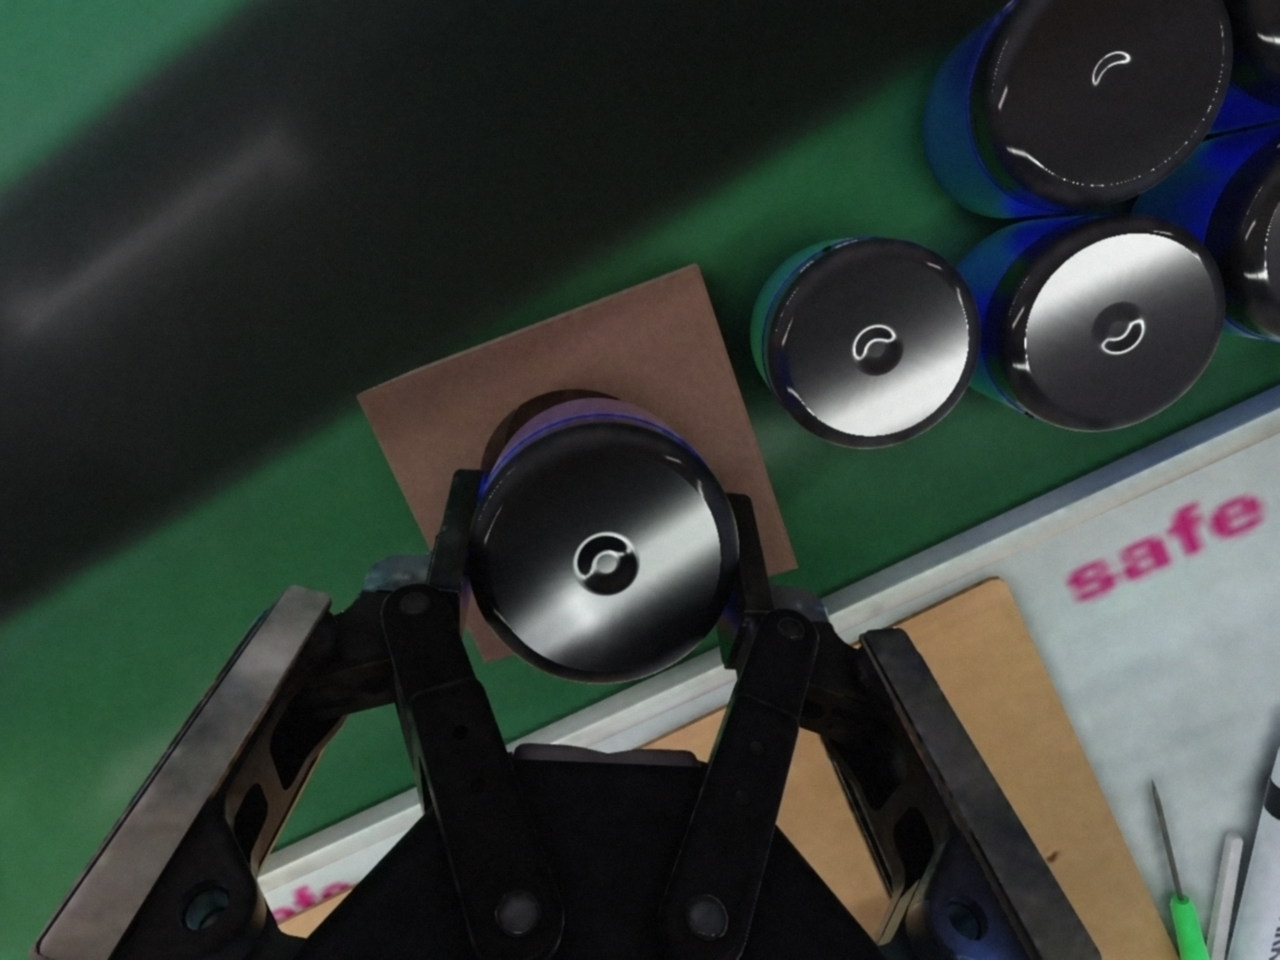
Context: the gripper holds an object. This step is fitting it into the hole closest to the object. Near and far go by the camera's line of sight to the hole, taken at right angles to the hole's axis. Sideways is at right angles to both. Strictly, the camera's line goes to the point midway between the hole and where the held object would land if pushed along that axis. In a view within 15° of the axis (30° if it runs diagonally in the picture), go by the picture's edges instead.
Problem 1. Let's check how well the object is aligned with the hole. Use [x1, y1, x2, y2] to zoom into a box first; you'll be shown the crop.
[350, 240, 760, 650]
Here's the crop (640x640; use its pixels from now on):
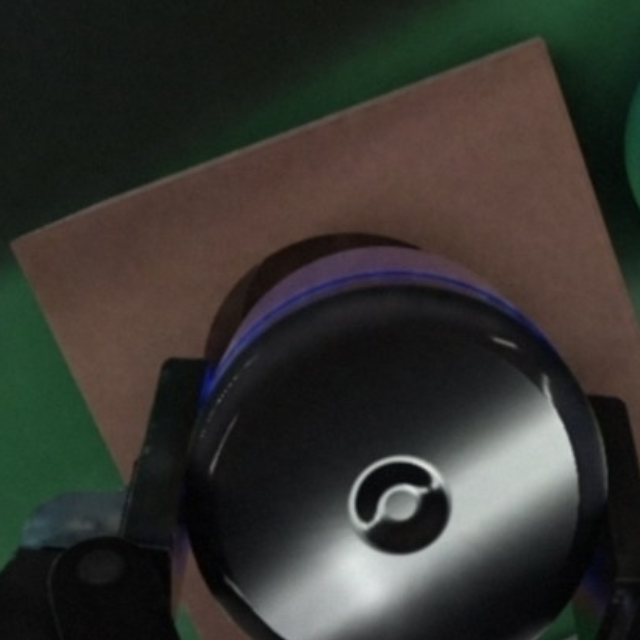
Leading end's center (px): x=384, y=411
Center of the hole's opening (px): x=356, y=387
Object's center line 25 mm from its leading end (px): x=390, y=449
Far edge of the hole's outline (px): x=306, y=519
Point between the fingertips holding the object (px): x=393, y=400
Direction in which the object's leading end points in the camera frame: [-0.10, -0.21, 0.97]
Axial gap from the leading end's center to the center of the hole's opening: 15 mm
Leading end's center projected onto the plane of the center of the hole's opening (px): x=393, y=385
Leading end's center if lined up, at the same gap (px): x=344, y=413
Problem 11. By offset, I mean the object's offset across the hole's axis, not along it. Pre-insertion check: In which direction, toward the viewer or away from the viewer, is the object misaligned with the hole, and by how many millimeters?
Toward the viewer, 3 mm
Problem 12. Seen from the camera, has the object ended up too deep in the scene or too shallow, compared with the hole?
Too shallow
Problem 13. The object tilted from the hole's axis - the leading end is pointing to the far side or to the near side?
Far side
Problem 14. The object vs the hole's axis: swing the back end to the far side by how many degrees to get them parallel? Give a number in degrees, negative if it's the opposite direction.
8
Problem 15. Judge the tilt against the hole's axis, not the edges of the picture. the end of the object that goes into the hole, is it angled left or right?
left
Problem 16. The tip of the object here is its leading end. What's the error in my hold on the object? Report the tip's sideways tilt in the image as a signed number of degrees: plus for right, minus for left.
-6°
